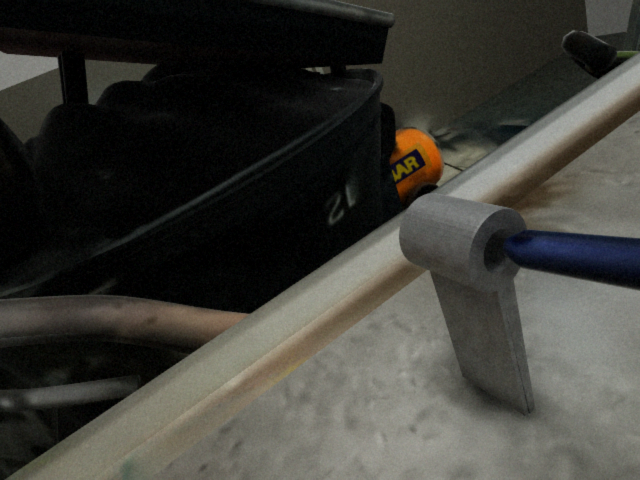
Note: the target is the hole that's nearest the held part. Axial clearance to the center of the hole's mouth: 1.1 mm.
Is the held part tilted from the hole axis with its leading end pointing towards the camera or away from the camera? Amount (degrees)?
Towards, 4°

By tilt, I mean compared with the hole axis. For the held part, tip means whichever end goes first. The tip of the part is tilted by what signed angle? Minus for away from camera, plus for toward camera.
+4°

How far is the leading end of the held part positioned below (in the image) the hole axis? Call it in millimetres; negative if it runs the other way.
-2

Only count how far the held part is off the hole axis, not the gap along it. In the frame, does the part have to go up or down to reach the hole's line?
It has to go down in the frame.

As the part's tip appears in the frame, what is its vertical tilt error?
Tip tilted down

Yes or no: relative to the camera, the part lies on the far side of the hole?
Yes

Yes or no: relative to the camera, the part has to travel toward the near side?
Yes
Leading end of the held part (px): (508, 246)
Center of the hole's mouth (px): (499, 251)
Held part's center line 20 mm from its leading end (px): (588, 257)
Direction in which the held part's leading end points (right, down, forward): [-0.59, -0.11, 0.80]
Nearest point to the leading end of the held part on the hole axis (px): (502, 252)
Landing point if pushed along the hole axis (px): (505, 245)
